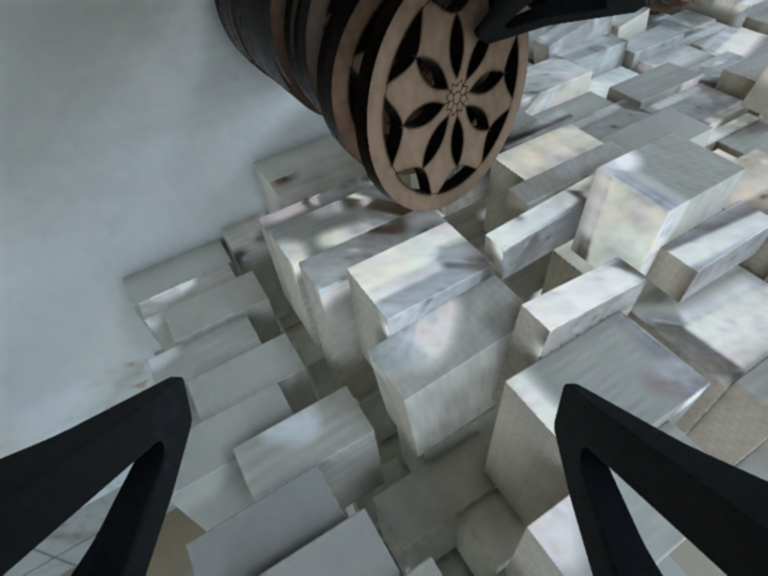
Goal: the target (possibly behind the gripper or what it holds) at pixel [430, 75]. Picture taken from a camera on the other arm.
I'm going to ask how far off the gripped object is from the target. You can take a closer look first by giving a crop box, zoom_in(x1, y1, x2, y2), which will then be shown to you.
zoom_in(210, 0, 670, 460)
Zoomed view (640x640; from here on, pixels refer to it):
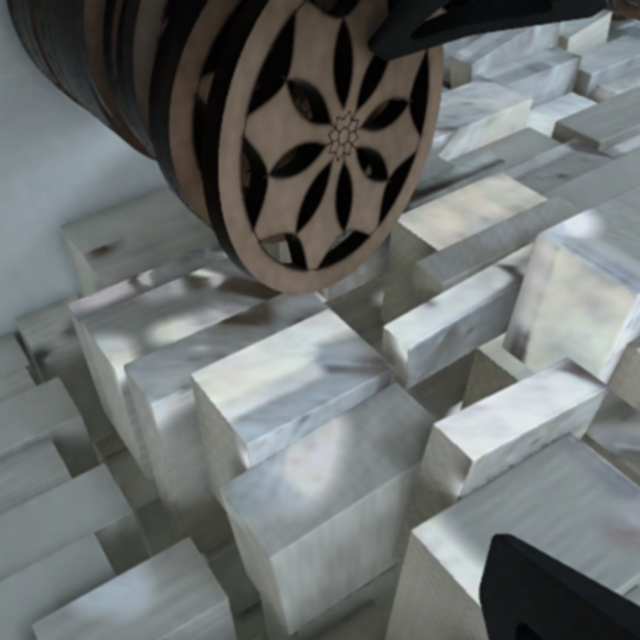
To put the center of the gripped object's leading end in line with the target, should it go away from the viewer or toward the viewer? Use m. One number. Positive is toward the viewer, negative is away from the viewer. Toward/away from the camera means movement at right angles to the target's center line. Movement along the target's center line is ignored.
-0.0060
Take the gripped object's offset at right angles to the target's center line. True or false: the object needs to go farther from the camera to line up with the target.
True
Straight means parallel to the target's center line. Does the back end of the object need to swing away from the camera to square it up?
No
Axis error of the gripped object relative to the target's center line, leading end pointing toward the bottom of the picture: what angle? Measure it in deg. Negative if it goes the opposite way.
13
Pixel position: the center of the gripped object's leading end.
(325,131)
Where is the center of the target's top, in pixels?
(306,105)
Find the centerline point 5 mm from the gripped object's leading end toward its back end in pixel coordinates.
(335,134)
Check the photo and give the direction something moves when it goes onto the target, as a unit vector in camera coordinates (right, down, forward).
[-0.51, -0.62, 0.59]
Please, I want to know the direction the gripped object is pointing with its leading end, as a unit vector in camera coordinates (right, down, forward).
[-0.68, -0.44, 0.59]
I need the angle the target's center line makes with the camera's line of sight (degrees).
42
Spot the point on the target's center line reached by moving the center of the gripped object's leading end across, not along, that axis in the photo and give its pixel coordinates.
(340,126)
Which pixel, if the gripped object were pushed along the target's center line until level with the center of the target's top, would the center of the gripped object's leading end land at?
(292,109)
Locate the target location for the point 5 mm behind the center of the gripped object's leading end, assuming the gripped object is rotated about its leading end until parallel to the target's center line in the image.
(333,136)
